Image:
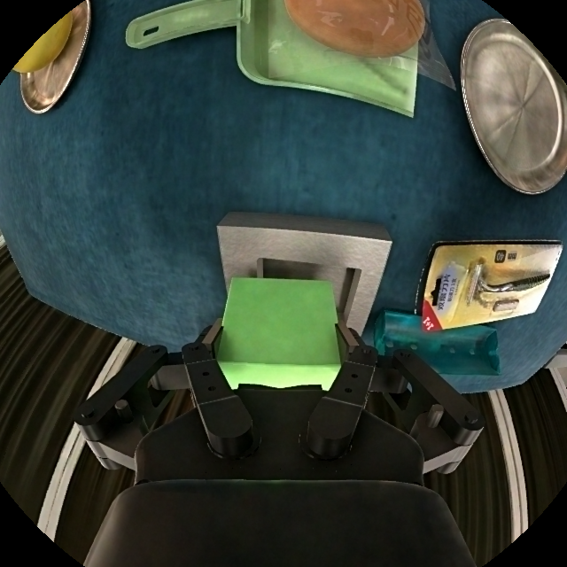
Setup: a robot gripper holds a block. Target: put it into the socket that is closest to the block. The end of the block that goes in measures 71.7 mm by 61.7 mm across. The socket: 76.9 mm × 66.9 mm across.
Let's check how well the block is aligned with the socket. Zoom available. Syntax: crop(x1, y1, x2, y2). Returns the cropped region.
crop(170, 210, 430, 470)
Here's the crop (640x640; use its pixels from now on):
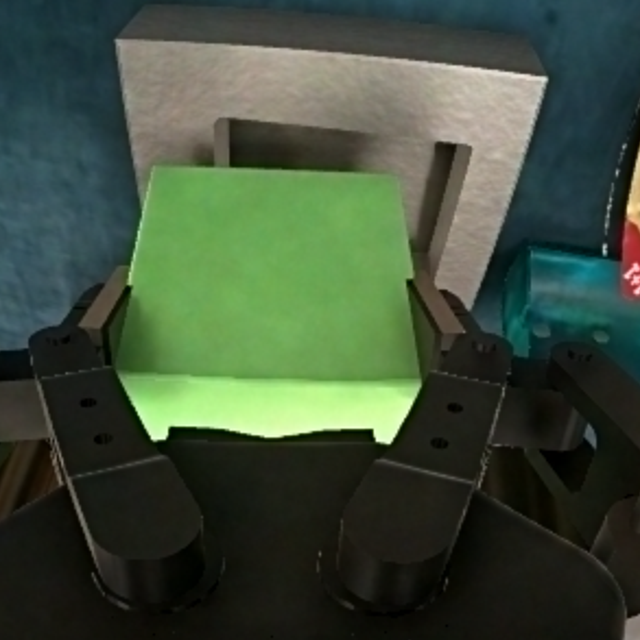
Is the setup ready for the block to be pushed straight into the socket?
Not yet. Swing the block's rear end 6° left and 5° to the near side, pivoting on its leading end. Move the block 18 mm right and 7 mm to the near side. Then slide it straight in.
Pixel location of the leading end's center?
x=272, y=235
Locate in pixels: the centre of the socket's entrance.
x=333, y=216
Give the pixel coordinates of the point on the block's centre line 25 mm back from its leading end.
x=267, y=300
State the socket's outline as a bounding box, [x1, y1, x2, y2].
[210, 116, 474, 293]
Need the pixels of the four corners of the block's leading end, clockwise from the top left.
x=150, y=161, x=397, y=172, x=369, y=292, x=174, y=283
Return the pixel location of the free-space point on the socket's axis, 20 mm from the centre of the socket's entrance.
x=328, y=261
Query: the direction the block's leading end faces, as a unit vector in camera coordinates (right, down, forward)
[0.04, -0.70, 0.71]
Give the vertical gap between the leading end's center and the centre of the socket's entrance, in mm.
6
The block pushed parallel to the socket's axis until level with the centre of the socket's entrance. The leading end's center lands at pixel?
x=275, y=221
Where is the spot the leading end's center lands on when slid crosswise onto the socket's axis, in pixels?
x=332, y=229
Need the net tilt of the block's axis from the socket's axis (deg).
8
